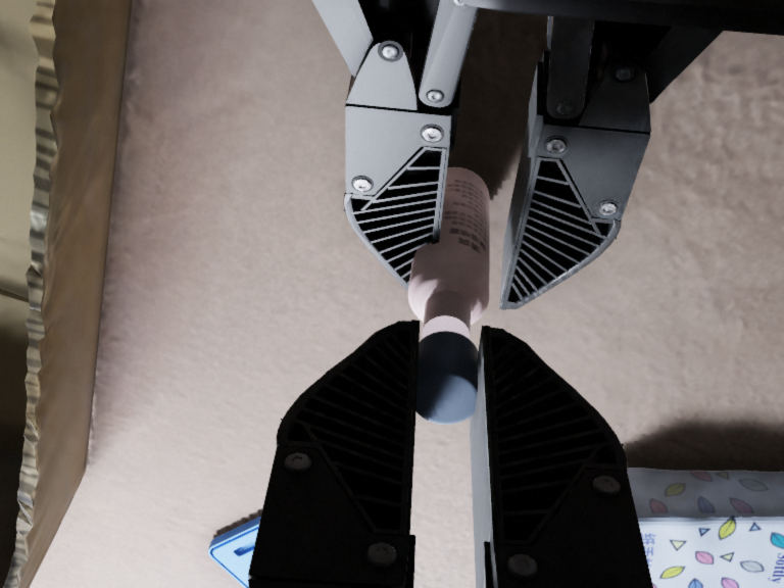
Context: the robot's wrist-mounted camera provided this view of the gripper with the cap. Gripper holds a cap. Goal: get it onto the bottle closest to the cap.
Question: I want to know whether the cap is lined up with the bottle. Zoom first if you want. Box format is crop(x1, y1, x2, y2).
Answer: crop(350, 250, 540, 440)
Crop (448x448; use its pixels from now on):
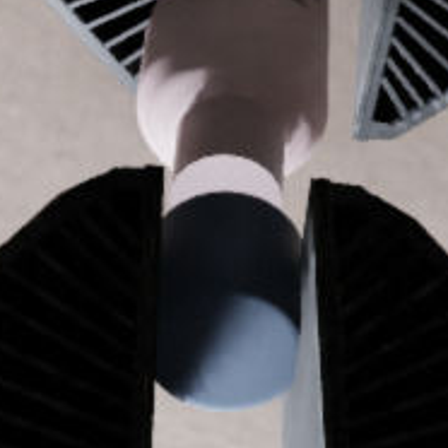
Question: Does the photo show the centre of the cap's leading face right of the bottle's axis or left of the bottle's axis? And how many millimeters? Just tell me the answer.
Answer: Right, 0.3 mm
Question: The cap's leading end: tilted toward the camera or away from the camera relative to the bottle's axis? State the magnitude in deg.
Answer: Away, 0.9°
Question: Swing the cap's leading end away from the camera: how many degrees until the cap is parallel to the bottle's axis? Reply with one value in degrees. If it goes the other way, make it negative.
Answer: -0.9
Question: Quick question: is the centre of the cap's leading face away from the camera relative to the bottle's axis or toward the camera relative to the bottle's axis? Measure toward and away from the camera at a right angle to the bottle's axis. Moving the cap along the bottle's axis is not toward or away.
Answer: Toward
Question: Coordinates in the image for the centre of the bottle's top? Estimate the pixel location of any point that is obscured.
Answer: [225, 201]
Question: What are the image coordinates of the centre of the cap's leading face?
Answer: [225, 252]
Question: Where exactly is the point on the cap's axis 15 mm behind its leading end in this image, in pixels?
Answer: [224, 351]
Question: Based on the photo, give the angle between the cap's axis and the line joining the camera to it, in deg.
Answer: 36.4°
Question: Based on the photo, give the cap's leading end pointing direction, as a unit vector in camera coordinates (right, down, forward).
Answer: [0.05, -0.54, 0.84]
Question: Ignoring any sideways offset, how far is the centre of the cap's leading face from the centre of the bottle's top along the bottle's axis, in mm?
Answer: 13.5 mm
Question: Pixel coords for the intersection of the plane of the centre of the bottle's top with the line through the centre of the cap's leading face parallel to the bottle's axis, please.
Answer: [230, 170]
